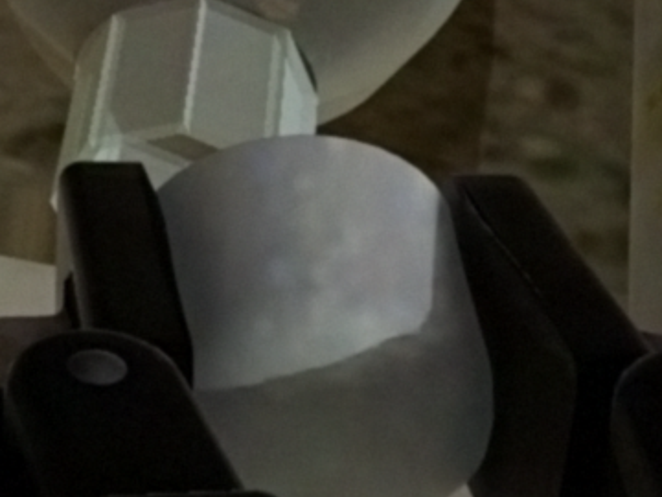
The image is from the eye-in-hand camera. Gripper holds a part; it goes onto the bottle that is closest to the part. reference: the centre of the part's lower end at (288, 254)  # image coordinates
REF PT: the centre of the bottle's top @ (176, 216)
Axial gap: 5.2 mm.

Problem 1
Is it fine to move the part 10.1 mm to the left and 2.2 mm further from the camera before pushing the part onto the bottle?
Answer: No. Swing the part's tail end 11° to the left and 2° further from the camera, pivoting on its leading end. Then make that move, and guide it straight on.

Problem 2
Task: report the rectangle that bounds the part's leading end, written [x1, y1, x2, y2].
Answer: [123, 131, 455, 365]

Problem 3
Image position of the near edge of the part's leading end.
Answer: (304, 130)

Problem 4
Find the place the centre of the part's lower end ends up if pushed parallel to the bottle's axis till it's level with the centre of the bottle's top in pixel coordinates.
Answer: (291, 213)

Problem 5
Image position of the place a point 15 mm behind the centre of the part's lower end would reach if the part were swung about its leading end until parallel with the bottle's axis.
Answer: (277, 386)

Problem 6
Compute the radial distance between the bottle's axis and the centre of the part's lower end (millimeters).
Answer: 10.3
